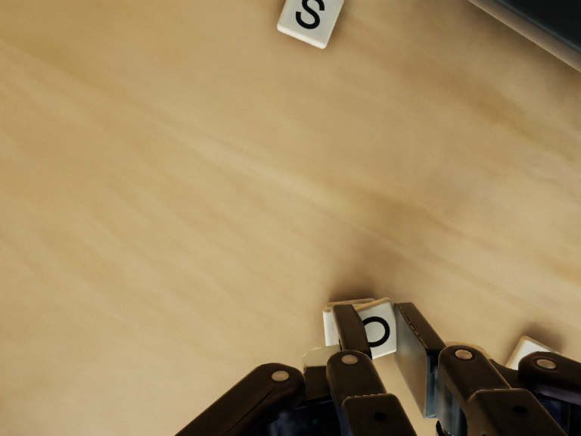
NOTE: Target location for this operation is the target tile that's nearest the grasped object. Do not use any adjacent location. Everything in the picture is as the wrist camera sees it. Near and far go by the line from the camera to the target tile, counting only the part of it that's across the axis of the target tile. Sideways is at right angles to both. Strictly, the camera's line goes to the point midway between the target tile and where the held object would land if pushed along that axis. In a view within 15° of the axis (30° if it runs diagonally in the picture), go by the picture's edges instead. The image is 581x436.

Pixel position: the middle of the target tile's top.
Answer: [351, 332]
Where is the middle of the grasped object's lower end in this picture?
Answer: [371, 328]
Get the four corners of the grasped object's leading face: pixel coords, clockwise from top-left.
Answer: [338, 312], [388, 295], [403, 344], [354, 361]
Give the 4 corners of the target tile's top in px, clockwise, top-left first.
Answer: [323, 310], [375, 304], [379, 355], [327, 360]
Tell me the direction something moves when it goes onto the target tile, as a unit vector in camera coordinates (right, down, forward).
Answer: [-0.04, -0.09, 1.00]
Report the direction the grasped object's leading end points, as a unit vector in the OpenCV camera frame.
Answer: [-0.03, -0.06, 1.00]
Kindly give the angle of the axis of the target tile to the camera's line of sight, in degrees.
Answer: 21
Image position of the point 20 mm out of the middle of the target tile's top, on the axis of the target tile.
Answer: [362, 353]
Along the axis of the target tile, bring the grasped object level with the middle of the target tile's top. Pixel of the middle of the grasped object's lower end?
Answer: [370, 326]
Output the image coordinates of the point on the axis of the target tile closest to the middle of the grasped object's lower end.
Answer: [352, 334]
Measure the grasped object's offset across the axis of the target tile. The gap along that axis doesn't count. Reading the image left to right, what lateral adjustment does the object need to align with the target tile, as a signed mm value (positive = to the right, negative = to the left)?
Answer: -6.8 mm
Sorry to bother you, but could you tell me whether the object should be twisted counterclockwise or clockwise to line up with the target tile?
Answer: Clockwise
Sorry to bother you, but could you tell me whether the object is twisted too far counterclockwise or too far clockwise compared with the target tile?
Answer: Counterclockwise
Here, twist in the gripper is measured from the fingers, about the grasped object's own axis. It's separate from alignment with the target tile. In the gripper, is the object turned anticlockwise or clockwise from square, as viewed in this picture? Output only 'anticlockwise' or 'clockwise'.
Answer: anticlockwise
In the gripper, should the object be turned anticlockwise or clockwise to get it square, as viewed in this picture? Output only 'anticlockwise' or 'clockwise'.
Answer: clockwise
